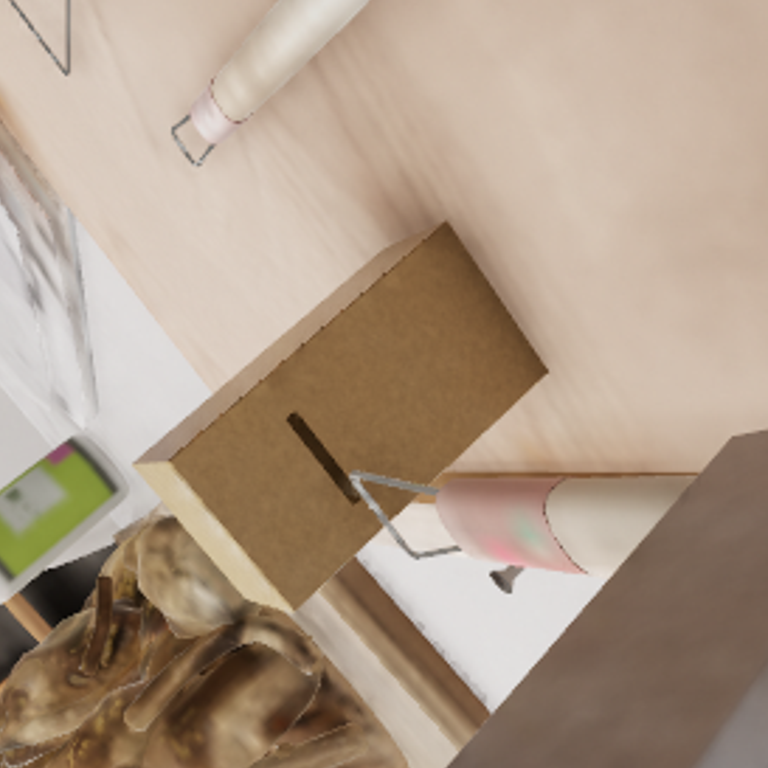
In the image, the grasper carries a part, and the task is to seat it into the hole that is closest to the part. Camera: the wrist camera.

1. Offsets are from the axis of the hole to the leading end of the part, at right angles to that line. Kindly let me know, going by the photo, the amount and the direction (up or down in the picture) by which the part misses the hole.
Down, 11 mm
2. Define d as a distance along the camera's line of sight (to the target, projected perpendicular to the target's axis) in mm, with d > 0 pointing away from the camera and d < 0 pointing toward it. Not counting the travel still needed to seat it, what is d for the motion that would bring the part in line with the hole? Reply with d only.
-3
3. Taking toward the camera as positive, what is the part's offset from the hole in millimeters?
-3 mm
